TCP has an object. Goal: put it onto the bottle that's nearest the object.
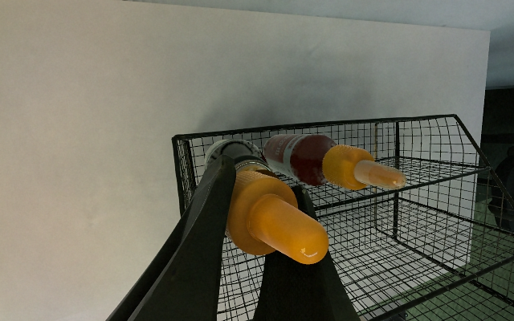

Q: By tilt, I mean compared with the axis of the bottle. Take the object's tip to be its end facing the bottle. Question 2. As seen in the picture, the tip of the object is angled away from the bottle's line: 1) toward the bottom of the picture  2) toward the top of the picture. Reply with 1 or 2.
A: 1
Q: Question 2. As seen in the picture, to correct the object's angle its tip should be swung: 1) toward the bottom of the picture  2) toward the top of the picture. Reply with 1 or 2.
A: 2
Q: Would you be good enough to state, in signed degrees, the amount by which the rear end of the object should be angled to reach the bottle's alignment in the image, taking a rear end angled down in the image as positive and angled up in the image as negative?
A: +4°
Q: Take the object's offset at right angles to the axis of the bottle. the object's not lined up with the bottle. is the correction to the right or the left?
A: to the right
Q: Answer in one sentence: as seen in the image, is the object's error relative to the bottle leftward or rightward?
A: Its error is leftward.
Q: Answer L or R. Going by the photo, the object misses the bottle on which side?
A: L
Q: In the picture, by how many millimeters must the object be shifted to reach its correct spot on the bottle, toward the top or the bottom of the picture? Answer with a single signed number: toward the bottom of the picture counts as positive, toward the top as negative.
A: -2.0 mm
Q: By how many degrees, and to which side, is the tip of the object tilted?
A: 9° to the left
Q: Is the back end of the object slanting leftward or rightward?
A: It slants rightward.
